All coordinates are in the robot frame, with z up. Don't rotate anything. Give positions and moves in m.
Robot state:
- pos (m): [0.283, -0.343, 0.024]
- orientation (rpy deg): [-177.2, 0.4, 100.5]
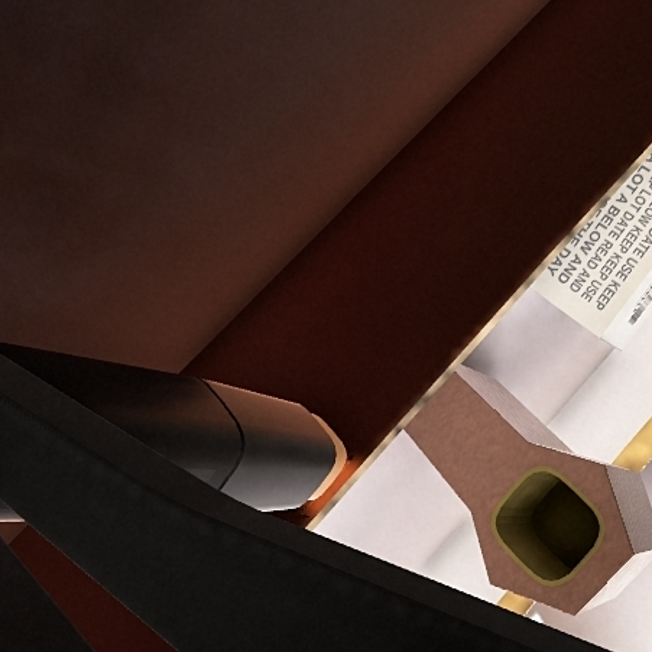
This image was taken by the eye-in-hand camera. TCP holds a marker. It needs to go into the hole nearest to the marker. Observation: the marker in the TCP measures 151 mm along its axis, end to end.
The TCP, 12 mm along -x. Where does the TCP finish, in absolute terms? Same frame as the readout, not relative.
[0.271, -0.343, 0.024]
